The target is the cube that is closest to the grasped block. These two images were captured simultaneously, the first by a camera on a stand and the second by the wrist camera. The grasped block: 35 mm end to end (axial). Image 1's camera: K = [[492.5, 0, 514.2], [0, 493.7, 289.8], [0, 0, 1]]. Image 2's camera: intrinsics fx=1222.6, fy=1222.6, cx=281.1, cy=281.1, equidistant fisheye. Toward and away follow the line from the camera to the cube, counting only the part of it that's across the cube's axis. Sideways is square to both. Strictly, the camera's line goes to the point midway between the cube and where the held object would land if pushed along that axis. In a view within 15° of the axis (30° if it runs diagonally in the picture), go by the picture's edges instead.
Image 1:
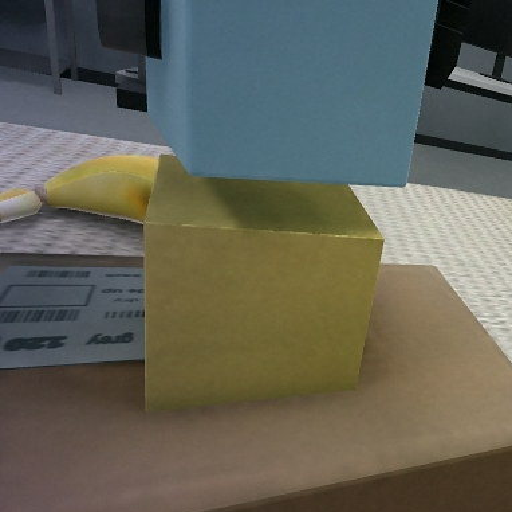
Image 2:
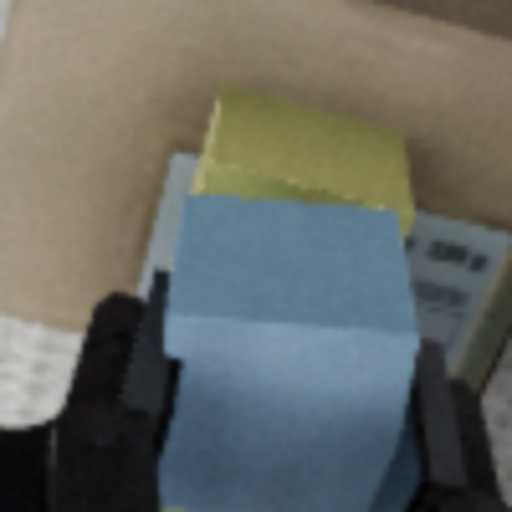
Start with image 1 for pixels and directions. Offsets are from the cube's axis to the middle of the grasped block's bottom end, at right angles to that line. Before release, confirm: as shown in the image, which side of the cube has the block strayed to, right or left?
Right
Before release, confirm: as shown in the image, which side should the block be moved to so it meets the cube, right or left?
Left
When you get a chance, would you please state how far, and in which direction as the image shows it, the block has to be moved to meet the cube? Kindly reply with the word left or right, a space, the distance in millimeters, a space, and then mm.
left 1 mm
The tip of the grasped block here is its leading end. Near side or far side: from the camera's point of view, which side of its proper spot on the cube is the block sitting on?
Near side
